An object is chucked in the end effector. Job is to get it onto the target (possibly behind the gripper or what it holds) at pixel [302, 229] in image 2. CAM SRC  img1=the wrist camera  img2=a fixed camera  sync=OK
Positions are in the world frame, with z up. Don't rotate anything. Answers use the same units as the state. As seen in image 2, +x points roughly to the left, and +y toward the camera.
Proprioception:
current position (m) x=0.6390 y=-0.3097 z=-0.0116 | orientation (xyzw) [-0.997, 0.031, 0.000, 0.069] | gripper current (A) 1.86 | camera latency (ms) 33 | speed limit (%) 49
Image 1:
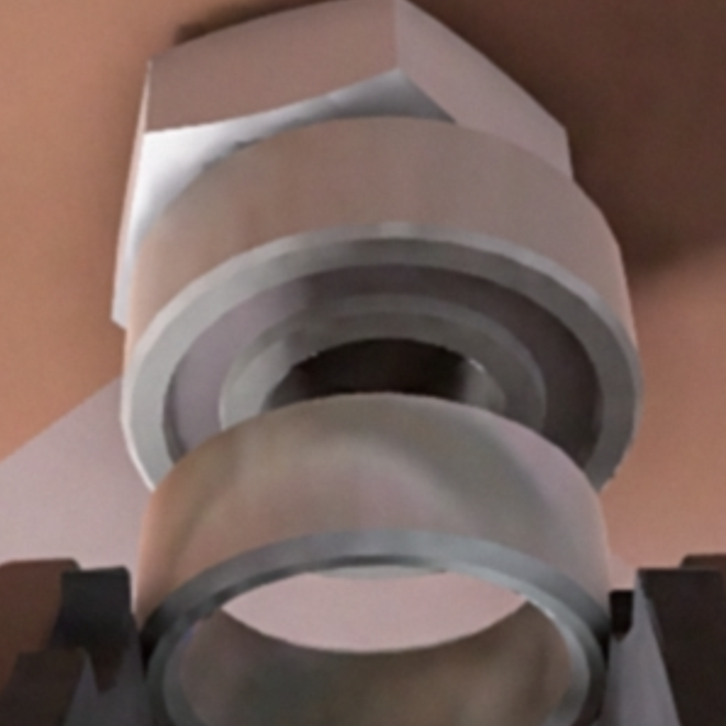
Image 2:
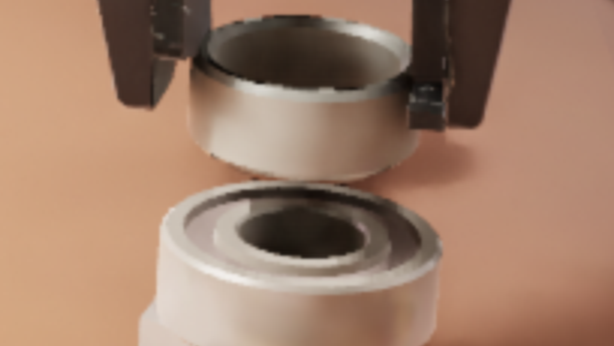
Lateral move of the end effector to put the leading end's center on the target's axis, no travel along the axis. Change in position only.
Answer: x=-0.0004 y=0.0014 z=0.0000
